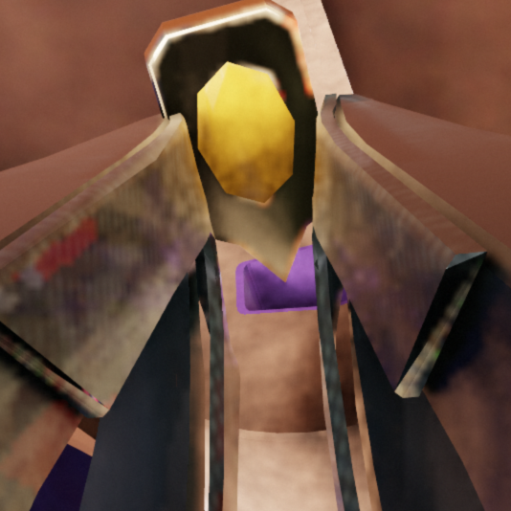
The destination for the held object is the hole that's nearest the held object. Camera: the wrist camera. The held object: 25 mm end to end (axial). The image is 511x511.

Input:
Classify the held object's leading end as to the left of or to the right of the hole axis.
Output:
Left
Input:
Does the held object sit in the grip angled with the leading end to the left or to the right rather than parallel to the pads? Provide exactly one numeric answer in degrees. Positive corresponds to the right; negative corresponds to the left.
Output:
7
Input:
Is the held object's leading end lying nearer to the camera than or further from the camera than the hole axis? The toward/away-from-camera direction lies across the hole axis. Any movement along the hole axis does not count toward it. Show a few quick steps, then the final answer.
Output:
Leading end at [283, 276], hole at [331, 272]
Gap along the axis ≈ 8.0 mm
Pushed straight in, it lands at [306, 342]
Its miss has a component of 58.6 px nearer to the camera
Scale that way ≈ 6.82 px/mm
Offset = 58.6 / 6.82 = 8.6 mm
Answer: Nearer
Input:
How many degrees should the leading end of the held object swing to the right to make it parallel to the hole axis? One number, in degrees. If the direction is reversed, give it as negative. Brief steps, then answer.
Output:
Leading end at [283, 276]
20 mm back along its center line: [230, 71]
If it were straight, that would be at [215, 82]
The difference has a component of 17.3 px to the right
At about 12.82 px/mm, that's 17.3 / 12.82 = 1.3 mm
Its rear end leans asin(1.3 / 20) = 4° that way, so its leading end points to the left
Answer: 4
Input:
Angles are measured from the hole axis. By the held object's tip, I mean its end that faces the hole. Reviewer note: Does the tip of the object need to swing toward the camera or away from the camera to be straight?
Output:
The tip needs to swing 3° away from the camera.
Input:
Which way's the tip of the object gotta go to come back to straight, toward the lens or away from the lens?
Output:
Away
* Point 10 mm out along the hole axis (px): [305, 191]
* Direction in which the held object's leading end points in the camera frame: [0.22, 0.84, 0.49]
